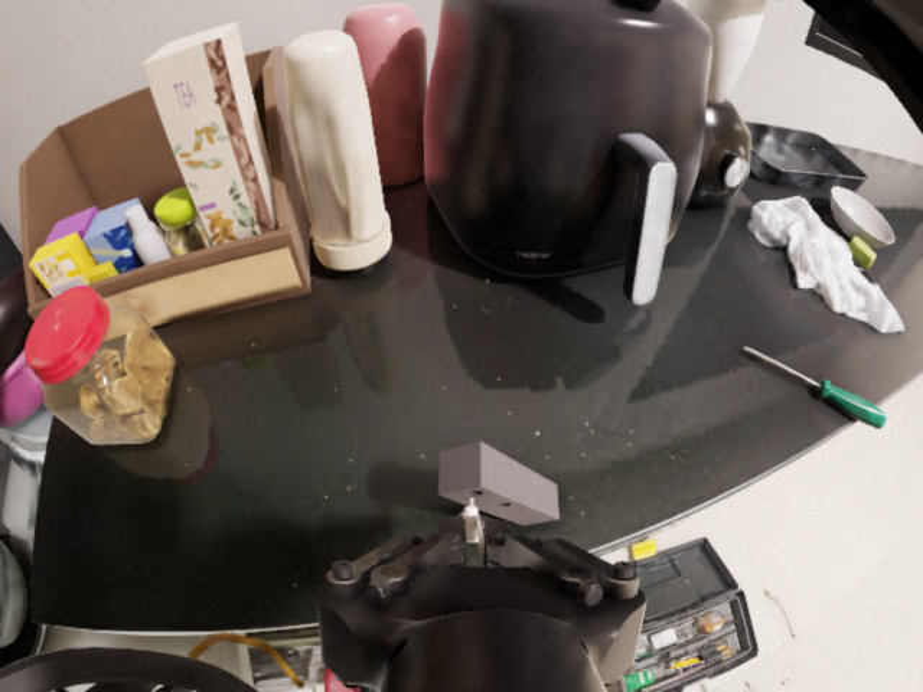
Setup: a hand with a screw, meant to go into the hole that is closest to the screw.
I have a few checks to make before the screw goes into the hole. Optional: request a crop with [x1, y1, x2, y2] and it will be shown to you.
[390, 450, 540, 600]
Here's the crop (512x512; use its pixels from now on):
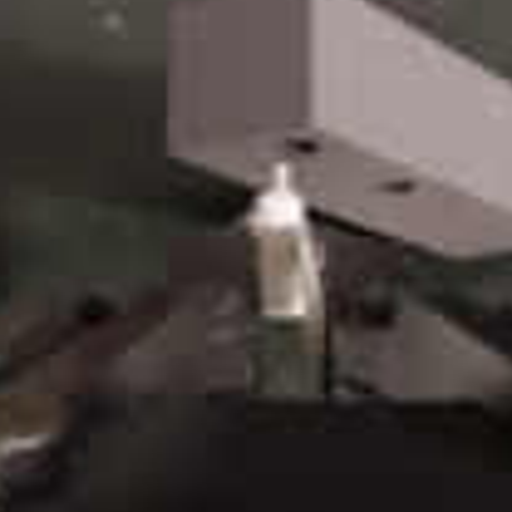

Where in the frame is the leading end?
(277, 163)

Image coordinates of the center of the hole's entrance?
(291, 147)

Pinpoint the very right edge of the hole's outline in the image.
(319, 147)

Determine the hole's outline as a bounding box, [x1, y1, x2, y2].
[263, 139, 319, 155]

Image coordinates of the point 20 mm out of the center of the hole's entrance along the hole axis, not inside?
(290, 273)

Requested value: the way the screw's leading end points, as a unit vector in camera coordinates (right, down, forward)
[0.01, -0.89, 0.46]

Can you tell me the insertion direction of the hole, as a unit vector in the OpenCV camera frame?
[0.02, -0.81, 0.59]

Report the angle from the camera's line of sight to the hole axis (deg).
73

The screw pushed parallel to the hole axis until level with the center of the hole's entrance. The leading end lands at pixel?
(277, 147)

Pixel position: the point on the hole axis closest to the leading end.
(291, 164)

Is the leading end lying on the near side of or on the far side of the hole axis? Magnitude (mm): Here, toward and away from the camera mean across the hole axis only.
Hard to tell from this view: somewhere between 6.0 mm to the near side and 5.0 mm to the far side. A closer look or another angle would help.

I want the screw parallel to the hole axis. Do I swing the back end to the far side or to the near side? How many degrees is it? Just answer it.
9° to the near side
